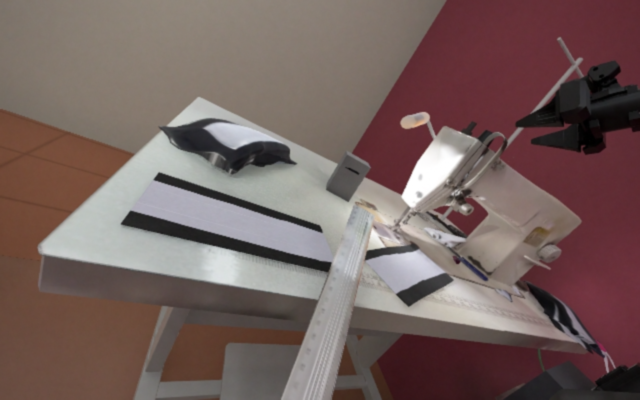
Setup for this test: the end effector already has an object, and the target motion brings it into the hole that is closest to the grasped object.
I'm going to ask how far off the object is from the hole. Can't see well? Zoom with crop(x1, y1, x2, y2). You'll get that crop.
crop(280, 130, 450, 300)
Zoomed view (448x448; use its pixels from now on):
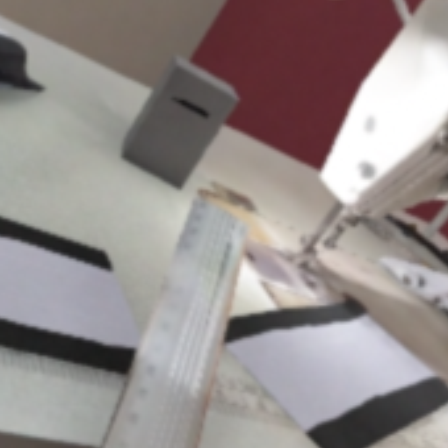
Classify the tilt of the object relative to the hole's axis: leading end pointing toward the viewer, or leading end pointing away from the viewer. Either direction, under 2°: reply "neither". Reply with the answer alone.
Toward
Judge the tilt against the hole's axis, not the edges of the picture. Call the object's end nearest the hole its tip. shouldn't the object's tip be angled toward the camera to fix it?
no
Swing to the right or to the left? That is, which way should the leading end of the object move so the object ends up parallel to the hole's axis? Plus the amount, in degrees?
Left, 19°
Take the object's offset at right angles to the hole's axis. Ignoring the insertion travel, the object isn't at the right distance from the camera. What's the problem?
It's too close to the camera.
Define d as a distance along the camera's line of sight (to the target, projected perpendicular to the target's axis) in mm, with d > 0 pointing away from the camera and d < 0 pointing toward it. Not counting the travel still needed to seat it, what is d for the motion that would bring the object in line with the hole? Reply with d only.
3
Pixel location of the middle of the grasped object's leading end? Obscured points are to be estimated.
x=223, y=210
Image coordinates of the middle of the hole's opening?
x=191, y=106
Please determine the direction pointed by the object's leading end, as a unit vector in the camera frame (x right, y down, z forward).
[0.32, -0.55, 0.77]
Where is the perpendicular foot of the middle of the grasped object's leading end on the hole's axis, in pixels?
x=222, y=217
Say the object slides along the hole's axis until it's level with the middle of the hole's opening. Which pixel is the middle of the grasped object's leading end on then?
x=191, y=101
